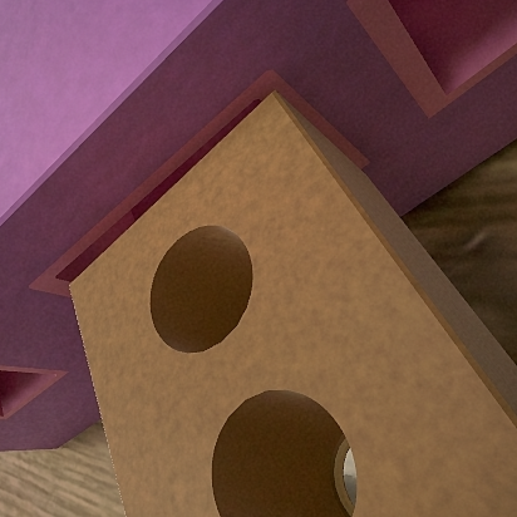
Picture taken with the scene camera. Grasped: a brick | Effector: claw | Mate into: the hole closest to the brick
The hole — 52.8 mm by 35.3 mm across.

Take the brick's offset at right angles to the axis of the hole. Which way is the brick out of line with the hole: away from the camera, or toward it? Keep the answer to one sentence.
It is out of line toward the camera.

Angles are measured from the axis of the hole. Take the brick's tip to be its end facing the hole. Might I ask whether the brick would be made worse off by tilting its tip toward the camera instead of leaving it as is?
No

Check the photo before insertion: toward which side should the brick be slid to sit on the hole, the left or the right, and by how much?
The left, 2.6 mm

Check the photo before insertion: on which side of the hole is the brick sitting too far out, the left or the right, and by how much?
The right, 2.6 mm

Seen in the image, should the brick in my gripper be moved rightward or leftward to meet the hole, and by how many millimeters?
Leftward, 2.6 mm
